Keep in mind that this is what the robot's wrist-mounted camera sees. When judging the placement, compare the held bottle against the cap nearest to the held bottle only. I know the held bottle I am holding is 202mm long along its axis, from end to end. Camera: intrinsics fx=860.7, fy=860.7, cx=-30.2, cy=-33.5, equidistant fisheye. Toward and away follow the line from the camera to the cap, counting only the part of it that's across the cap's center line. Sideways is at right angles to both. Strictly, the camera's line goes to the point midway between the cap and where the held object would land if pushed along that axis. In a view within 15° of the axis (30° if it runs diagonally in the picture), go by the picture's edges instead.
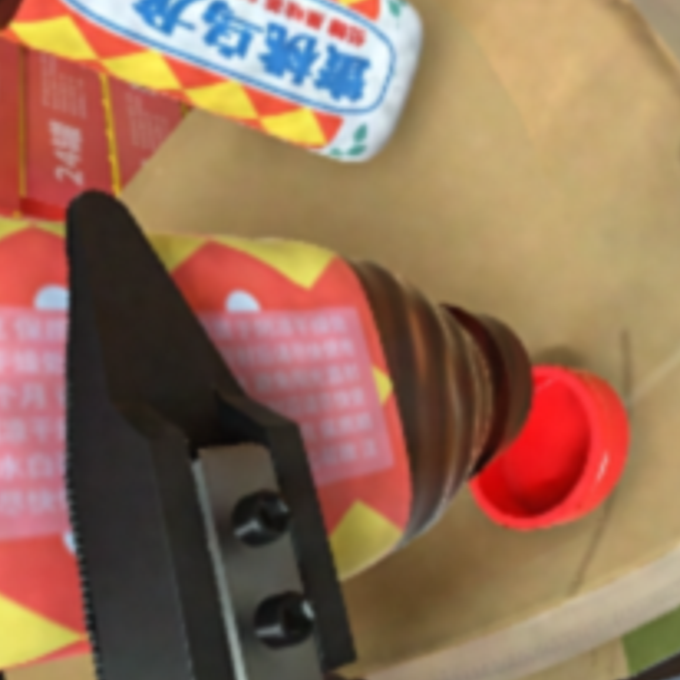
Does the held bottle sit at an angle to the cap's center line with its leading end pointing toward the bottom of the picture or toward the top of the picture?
Up

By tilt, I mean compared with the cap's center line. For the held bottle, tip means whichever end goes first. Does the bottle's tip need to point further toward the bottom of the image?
Yes

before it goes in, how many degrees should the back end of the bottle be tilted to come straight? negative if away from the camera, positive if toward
-7°

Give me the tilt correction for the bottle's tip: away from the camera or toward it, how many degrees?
Toward the camera, 7°

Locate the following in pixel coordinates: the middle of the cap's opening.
x=529, y=447

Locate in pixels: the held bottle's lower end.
x=465, y=390

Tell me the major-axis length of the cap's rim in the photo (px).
145

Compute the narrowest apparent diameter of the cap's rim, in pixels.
113

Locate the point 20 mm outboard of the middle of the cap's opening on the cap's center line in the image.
x=482, y=447

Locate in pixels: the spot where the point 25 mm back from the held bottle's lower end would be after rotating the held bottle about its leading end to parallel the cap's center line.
x=388, y=382

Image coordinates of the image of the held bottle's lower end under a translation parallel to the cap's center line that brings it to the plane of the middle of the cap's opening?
x=543, y=395
